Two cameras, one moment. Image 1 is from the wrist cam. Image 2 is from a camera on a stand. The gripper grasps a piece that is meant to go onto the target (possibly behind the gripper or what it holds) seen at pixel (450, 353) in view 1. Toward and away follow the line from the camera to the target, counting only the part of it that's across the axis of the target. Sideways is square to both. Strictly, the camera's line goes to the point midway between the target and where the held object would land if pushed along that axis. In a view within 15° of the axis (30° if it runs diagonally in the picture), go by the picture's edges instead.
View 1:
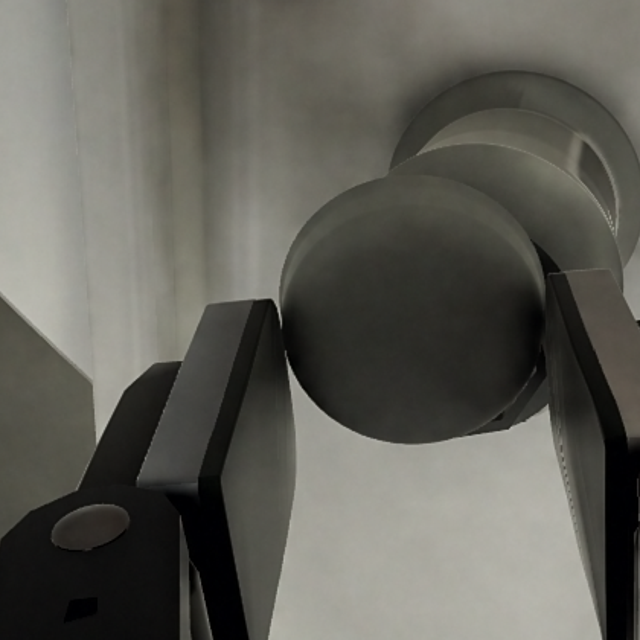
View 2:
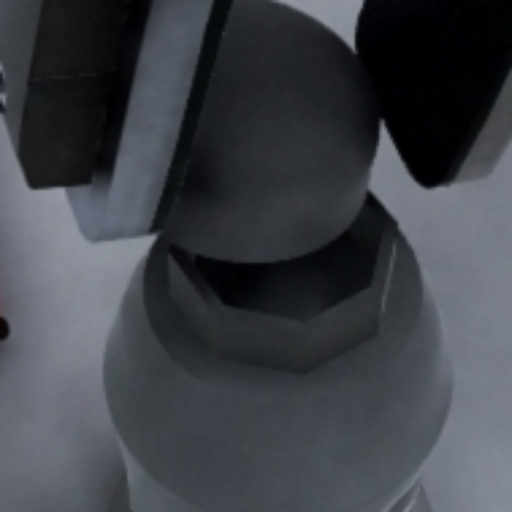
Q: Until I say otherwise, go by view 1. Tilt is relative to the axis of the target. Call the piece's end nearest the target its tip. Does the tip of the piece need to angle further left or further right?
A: Further right

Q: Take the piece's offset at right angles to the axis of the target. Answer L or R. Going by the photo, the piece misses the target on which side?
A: L

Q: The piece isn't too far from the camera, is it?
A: No, it isn't.

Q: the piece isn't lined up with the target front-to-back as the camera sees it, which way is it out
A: forward, toward the camera

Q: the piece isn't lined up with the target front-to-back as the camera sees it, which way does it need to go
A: back, away from the camera
